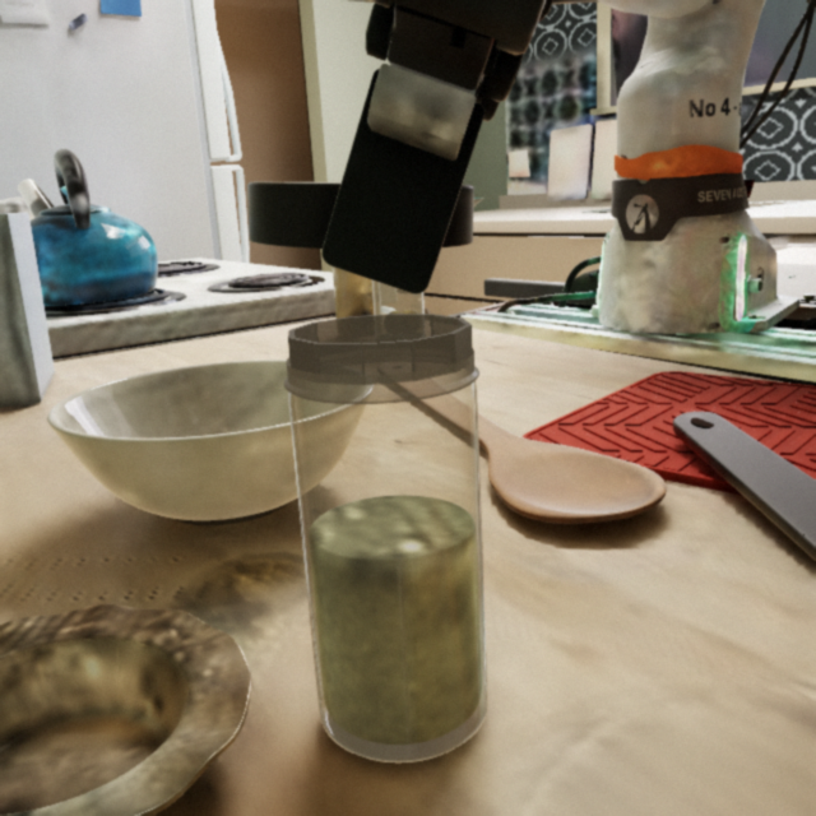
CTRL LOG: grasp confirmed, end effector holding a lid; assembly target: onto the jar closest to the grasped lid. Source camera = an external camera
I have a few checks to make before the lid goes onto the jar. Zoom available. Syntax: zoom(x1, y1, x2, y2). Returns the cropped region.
zoom(200, 150, 530, 480)
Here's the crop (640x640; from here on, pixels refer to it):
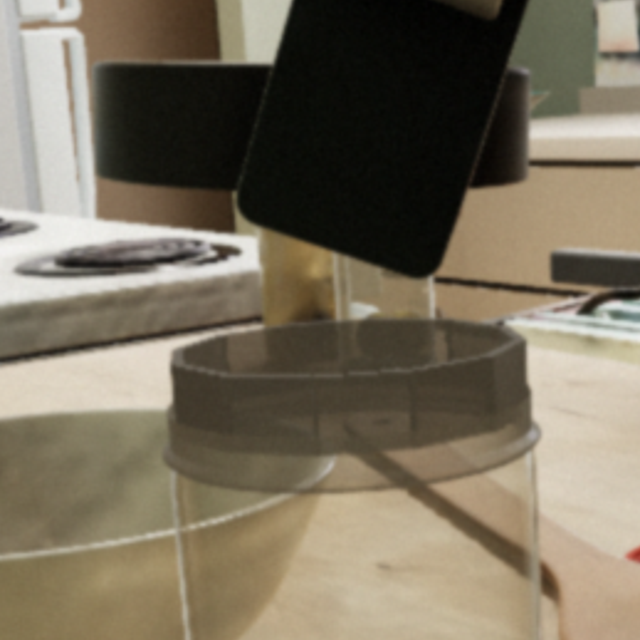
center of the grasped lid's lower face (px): (313, 175)
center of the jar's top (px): (346, 342)
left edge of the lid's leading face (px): (97, 173)
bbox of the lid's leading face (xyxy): [96, 161, 527, 193]
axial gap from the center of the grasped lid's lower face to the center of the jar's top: 21 mm
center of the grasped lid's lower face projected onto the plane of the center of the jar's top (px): (326, 348)
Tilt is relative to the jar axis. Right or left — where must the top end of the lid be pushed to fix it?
It must be pushed to the left.
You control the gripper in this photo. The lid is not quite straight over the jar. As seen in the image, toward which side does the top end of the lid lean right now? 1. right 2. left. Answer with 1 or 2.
1
